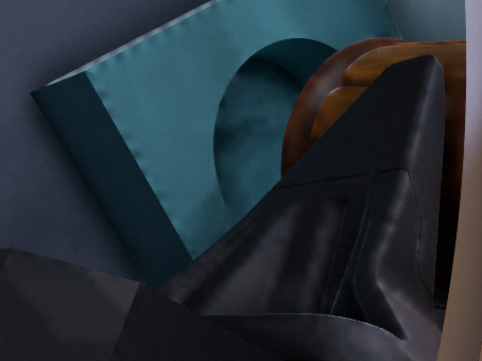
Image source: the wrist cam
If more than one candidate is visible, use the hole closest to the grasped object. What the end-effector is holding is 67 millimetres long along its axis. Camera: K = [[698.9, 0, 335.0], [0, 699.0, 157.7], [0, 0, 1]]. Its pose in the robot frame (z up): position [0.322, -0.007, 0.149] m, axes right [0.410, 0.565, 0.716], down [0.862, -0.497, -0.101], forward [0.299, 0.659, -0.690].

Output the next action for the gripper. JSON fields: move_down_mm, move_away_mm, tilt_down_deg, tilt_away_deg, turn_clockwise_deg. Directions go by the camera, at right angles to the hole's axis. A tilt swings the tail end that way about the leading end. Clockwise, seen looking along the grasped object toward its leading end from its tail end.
{"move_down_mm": -4.9, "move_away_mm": 1.7, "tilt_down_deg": -8, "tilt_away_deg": 1, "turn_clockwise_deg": 0}
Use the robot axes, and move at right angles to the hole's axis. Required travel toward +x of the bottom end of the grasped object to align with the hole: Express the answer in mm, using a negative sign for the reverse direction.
-3.7
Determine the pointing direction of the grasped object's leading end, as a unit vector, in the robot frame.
[-0.12, 0.08, -0.99]
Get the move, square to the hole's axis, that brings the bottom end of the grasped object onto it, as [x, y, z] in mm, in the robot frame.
[-3.7, 3.6, 0.0]
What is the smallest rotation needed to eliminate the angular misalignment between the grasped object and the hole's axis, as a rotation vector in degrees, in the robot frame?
[-4, -7, 0]
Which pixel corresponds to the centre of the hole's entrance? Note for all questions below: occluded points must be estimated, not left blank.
(316, 157)
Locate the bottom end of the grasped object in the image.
(377, 169)
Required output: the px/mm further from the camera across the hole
2.7
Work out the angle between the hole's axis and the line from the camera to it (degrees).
45°
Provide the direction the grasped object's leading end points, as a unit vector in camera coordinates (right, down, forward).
[-0.71, -0.04, 0.70]
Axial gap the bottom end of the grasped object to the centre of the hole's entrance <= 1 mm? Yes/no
No
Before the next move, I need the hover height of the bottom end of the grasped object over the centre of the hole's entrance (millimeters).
22.1 mm
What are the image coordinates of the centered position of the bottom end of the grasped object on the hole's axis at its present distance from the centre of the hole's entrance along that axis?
(379, 148)
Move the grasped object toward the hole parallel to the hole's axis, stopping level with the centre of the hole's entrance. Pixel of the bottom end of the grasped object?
(314, 176)
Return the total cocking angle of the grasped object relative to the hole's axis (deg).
8°
